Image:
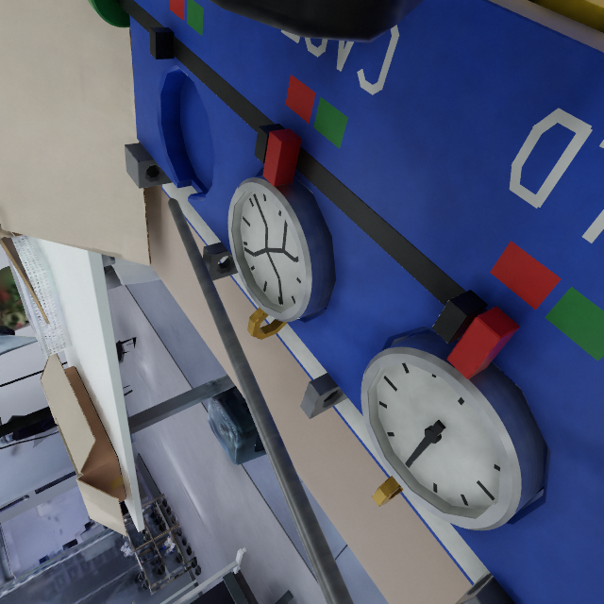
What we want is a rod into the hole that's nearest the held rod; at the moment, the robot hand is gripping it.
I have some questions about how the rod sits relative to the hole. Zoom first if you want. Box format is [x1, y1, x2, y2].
[100, 140, 200, 240]
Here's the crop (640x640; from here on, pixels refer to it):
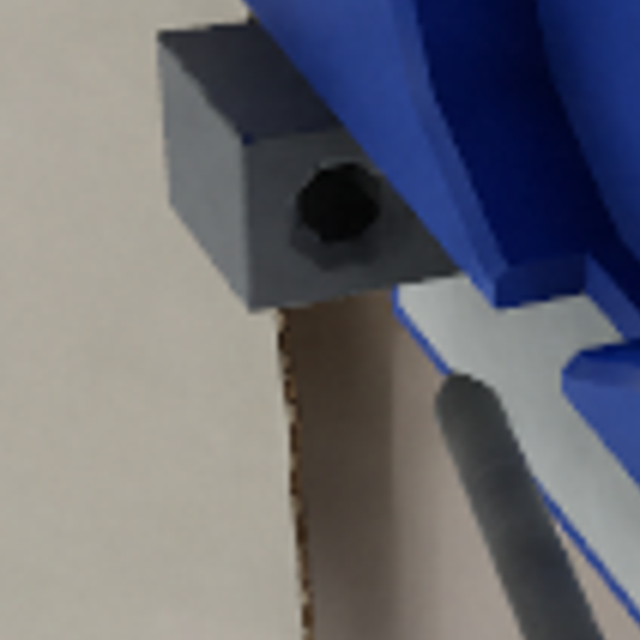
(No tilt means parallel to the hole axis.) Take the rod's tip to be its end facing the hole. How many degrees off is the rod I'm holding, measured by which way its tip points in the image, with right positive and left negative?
7.0°
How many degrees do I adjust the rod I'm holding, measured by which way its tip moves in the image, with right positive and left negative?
-7.0°
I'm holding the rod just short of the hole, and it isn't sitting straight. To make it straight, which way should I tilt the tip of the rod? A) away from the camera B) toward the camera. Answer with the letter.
B
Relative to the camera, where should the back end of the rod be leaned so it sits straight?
Away from the camera
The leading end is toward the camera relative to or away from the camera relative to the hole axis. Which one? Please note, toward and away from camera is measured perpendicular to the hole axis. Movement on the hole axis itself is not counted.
Away
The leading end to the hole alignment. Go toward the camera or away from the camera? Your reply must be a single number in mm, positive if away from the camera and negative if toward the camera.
-8.1
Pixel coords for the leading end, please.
[455, 381]
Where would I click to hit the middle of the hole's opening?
[347, 212]
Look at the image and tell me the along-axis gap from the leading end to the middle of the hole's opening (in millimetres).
12.4 mm
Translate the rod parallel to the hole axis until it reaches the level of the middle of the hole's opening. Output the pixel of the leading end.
[386, 293]
